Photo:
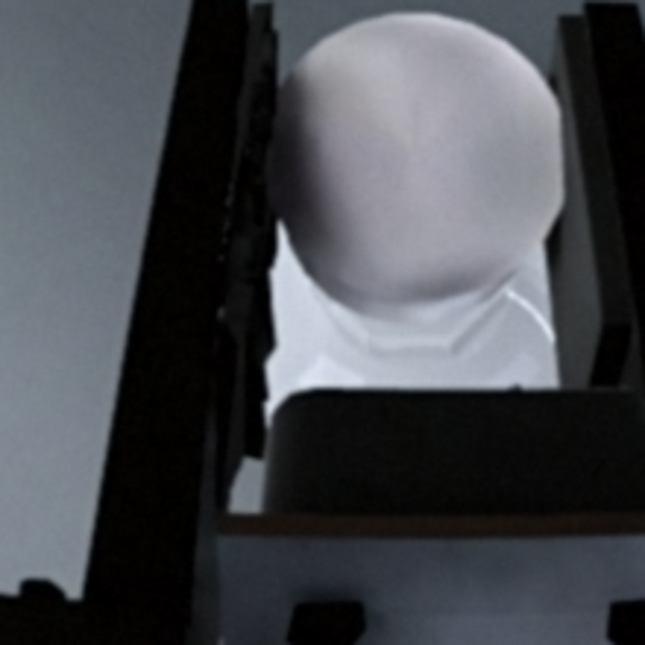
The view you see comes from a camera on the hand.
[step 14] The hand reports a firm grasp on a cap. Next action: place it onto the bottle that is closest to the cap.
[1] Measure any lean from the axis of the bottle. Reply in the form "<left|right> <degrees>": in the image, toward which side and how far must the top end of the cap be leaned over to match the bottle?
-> left 6
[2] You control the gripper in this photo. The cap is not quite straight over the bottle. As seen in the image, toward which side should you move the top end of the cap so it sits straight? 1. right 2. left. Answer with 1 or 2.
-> 2
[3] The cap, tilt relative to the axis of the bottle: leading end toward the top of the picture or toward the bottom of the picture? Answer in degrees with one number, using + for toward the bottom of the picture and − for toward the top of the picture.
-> +7
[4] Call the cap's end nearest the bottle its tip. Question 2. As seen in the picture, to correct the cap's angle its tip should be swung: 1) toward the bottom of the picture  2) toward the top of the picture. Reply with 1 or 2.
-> 2
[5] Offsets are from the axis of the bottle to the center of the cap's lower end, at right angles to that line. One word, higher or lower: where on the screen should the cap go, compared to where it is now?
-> lower
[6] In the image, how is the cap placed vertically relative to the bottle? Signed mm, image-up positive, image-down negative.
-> +5.2 mm
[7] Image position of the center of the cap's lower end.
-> (409, 200)
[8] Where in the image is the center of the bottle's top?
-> (408, 249)
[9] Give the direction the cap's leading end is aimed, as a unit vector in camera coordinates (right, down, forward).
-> [-0.04, 0.47, 0.88]
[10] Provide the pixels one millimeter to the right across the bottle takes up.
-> 8.0
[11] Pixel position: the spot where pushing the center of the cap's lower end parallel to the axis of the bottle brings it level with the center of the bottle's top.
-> (411, 208)
